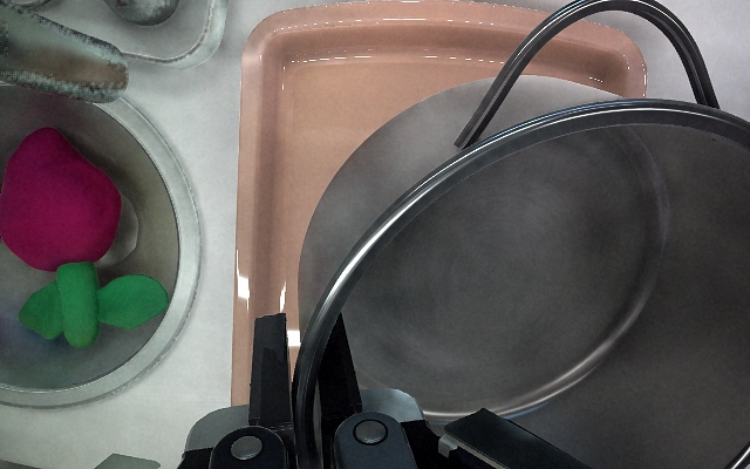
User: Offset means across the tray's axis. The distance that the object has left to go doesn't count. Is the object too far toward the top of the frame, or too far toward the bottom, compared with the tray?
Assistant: Too far toward the top
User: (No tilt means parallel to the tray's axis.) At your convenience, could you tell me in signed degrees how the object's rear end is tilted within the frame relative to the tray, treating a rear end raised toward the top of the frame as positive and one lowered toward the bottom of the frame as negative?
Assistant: -17°
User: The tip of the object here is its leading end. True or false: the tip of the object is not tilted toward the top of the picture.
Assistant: False
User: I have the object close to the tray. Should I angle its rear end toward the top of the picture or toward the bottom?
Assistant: Top
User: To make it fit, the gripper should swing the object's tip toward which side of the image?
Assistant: Right
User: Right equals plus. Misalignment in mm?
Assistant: 16.5 mm
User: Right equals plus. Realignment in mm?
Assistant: -16.5 mm
